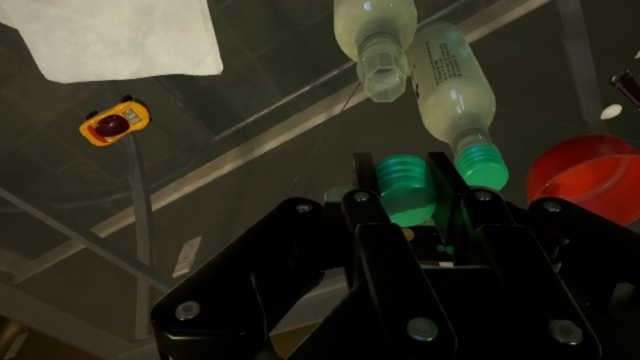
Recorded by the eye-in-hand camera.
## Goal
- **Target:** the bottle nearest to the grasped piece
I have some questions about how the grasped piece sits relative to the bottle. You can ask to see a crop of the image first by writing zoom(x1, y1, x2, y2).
zoom(310, 40, 510, 240)
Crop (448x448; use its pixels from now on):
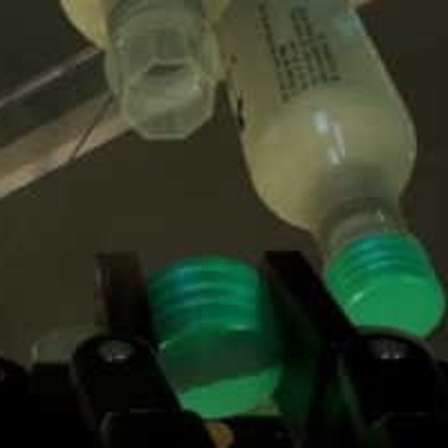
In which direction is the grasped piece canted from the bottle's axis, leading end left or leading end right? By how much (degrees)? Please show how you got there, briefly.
Leading end at [199, 305]
10 mm back along its center line: [205, 345]
If it were straight, that would be at [205, 344]
The difference has a component of 0.5 px right
At about 5.76 px/mm, that's 0.5 / 5.76 = 0.1 mm
Its back end leans asin(0.1 / 10) = 1° that way, so its leading end points left
So: left, 1°
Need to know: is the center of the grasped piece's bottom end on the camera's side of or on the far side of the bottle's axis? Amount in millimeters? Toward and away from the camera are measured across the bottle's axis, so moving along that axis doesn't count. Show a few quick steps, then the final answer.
Leading end at [199, 305], bottle at [168, 100]
Gap along the axis ≈ 43.5 mm
Pushed straight on, it lands at [177, 170]
Its miss has a component of 70.3 px away from the camera
Scale that way ≈ 3.98 px/mm
Offset = 70.3 / 3.98 = 17.7 mm
So: far side, 17.7 mm
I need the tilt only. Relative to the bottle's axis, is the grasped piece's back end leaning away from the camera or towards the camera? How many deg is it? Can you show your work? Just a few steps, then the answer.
If it were straight, the grasped piece would be seen about 44° from end-on
It's seen about 45° from end-on
Its back end leans 45 - 44 = 1° away from the camera, so its leading end points towards the camera
So: away, 1°
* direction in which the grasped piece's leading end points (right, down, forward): [0.02, -0.71, 0.71]
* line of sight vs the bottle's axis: 31°
